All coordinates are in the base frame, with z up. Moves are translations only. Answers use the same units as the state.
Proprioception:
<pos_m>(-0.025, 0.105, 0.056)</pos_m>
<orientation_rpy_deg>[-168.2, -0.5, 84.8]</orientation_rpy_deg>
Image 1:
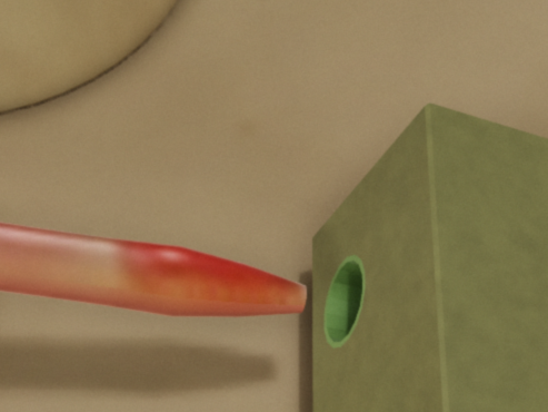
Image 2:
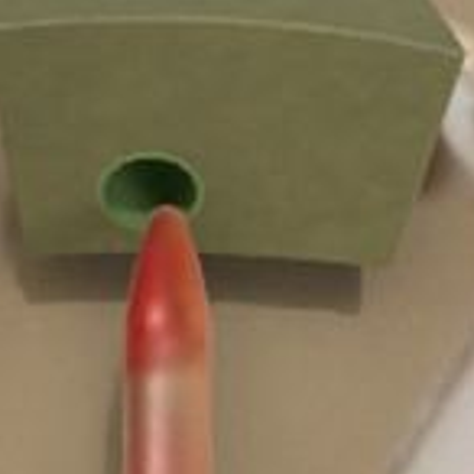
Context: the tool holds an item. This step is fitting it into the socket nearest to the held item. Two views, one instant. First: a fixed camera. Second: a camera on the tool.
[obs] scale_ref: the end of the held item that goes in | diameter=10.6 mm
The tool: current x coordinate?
-0.025 m
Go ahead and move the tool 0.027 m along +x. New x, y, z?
(0.002, 0.105, 0.056)
